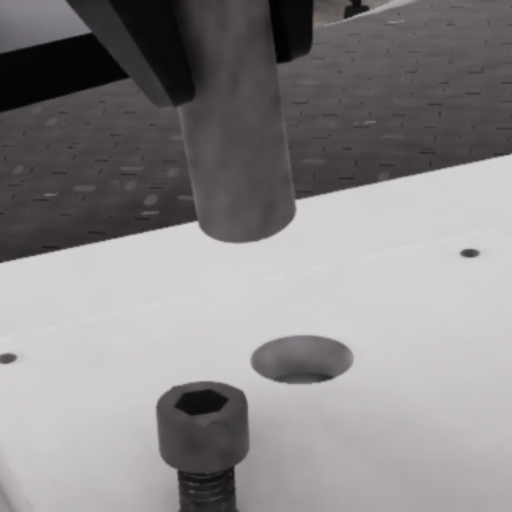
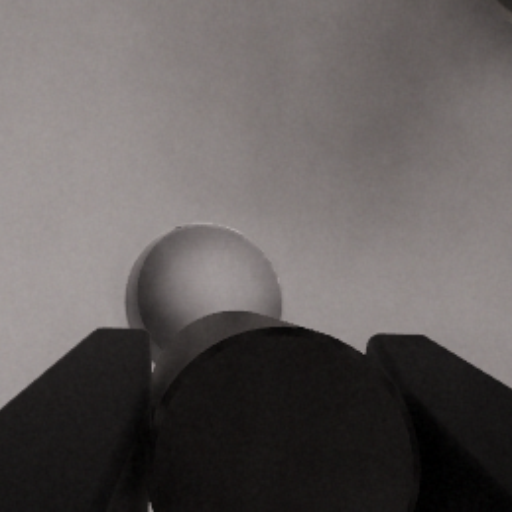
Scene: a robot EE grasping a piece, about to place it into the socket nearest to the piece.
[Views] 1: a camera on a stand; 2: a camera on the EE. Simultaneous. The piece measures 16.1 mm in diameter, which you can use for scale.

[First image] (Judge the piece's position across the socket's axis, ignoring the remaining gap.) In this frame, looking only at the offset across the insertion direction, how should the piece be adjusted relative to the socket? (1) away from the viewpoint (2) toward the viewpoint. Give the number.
2

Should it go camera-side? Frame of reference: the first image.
Yes.

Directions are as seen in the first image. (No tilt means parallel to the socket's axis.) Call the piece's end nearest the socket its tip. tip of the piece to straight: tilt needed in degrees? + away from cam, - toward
-9°

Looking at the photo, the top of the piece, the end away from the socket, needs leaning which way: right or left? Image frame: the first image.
right

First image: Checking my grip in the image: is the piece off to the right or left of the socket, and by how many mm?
Left, 8.1 mm

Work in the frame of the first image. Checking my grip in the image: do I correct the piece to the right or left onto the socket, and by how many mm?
Right, 8.1 mm

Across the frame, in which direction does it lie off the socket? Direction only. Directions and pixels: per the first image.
left
